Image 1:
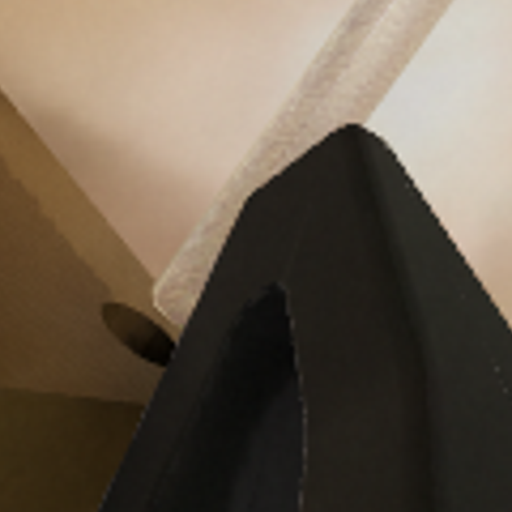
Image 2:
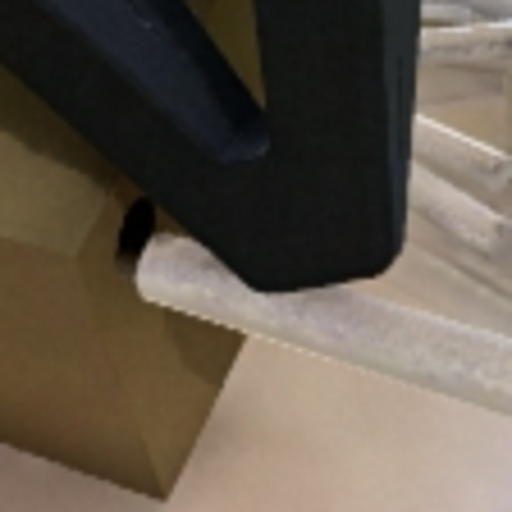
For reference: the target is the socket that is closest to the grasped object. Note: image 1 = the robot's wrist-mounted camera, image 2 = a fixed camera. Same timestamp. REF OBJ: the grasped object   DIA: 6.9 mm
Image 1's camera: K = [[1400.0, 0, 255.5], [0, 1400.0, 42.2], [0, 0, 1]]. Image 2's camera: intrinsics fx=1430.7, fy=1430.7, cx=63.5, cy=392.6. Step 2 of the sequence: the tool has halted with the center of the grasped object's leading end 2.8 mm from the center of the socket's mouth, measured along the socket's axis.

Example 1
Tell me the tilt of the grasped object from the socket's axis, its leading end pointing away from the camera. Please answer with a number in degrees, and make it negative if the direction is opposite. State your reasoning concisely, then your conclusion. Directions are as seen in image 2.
If it were straight, the grasped object would be seen about 68° from end-on
It's seen about 69° from end-on
Its tail end leans 69 - 68 = 1° away from the camera, so its leading end points toward the camera
Answer: -1
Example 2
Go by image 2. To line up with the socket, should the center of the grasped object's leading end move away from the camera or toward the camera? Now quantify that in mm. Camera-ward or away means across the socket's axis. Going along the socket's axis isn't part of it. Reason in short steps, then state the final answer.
Image 2: leading end at (149, 263), socket at (135, 236)
Image 1: leading end at (180, 314), socket at (141, 334)
Let g be the gap along the axis, d the offset away from image 2's camera, and s the offset downward in image 2
s ≈ 2.2 mm
In image 2 it looks 2.1 mm out along the axis: 0.92 g + 0.38 d = 2.1
In image 1 it looks 1.7 mm across the axis (right is positive): -0.99 d + 0.13 s = 1.7
Solving: g = 2.9 mm, d = -1.4 mm
Answer: away, 1.4 mm
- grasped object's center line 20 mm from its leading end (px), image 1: (309, 132)
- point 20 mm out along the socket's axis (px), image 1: (273, 153)
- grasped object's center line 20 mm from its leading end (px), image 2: (338, 324)
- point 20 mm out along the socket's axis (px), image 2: (321, 290)
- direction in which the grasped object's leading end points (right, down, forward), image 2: [-0.87, -0.32, 0.38]
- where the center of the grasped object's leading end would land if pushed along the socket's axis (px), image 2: (124, 256)
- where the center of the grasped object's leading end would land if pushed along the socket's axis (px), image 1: (162, 339)
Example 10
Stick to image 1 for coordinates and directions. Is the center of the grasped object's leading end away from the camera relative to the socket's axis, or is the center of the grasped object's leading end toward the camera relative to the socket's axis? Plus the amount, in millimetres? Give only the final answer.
away, 2.0 mm
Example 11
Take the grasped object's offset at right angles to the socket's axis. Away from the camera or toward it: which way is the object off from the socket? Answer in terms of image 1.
away
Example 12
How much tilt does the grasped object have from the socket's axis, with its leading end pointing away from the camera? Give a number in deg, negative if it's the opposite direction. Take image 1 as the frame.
-1
